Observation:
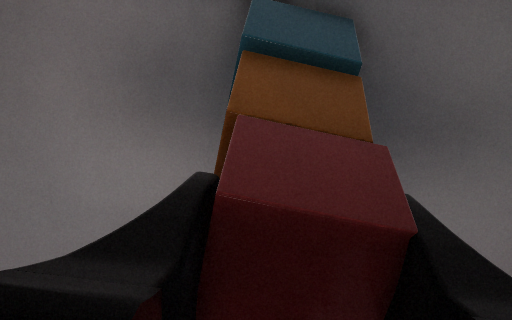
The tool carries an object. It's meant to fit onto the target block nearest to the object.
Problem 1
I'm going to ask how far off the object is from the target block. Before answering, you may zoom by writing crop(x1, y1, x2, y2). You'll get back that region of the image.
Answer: crop(170, 20, 470, 320)
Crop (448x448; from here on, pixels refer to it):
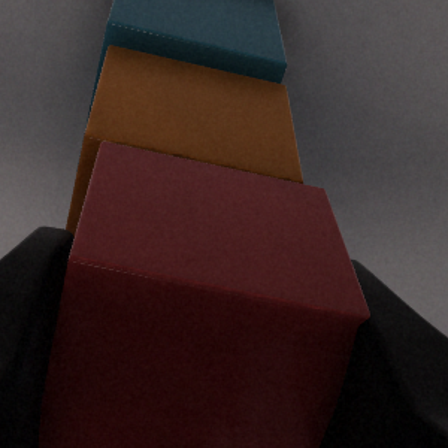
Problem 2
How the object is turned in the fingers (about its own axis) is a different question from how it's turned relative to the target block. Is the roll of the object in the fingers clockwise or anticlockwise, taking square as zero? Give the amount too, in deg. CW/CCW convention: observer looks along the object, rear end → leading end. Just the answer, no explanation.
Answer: Clockwise, 6°
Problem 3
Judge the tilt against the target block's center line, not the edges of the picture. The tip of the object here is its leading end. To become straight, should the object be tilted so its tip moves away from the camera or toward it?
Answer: It should be tilted so its tip moves toward the camera.
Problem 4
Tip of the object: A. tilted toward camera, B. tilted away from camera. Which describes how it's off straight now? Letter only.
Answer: B
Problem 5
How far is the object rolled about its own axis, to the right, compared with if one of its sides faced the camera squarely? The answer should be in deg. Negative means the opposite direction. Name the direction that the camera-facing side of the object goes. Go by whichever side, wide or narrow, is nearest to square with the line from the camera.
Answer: 13
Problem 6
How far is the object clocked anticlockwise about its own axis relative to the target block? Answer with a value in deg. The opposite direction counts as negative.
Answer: 1
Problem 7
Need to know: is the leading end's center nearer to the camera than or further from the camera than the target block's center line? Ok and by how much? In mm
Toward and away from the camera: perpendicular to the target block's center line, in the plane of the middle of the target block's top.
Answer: Nearer, 1 mm
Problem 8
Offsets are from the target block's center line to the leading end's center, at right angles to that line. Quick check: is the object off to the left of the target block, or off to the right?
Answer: It's off to the right.
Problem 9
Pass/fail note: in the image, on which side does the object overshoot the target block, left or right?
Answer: Right
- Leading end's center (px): (186, 259)
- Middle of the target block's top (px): (169, 245)
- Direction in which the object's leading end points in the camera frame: [0.07, -0.45, 0.89]
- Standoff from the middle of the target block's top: 5 mm
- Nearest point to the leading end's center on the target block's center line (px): (168, 261)
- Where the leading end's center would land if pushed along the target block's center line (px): (187, 244)
